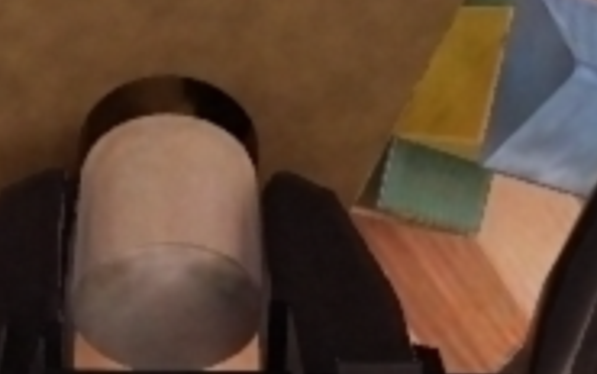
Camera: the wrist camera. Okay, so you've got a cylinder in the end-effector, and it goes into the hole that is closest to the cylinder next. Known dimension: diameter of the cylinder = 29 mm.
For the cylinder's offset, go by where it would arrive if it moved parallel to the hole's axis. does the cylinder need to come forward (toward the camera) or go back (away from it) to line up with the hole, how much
forward, 2 mm
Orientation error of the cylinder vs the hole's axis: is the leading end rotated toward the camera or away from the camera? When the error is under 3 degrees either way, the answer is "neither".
Toward
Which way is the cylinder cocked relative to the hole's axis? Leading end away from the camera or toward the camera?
Toward
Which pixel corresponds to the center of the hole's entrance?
(167, 153)
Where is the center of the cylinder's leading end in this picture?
(167, 178)
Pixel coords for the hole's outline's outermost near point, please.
(170, 75)
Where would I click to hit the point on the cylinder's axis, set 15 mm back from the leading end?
(167, 242)
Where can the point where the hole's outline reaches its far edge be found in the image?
(165, 226)
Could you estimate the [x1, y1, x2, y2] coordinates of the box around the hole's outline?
[77, 75, 258, 226]
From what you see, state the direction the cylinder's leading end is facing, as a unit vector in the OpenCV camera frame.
[0.04, -0.61, 0.79]
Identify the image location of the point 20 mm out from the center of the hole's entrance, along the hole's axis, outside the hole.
(165, 225)
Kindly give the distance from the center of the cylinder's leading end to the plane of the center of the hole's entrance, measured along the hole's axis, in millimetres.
4
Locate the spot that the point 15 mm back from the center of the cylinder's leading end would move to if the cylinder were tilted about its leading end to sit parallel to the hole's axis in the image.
(166, 233)
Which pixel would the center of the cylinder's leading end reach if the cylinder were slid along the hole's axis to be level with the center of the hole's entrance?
(168, 164)
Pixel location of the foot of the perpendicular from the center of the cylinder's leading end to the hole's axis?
(167, 167)
